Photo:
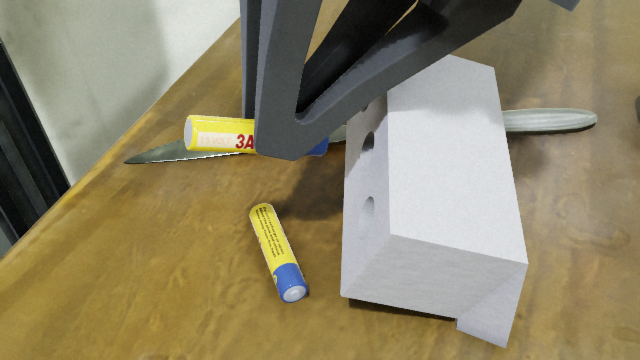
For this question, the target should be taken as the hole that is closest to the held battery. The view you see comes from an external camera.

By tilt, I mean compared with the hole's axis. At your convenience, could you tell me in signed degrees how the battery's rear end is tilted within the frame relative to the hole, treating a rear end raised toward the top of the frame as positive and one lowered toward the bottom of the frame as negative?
-9°
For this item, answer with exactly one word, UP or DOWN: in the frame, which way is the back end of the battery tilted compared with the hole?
DOWN
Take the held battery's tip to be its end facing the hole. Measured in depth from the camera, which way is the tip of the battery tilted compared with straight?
Away from the camera
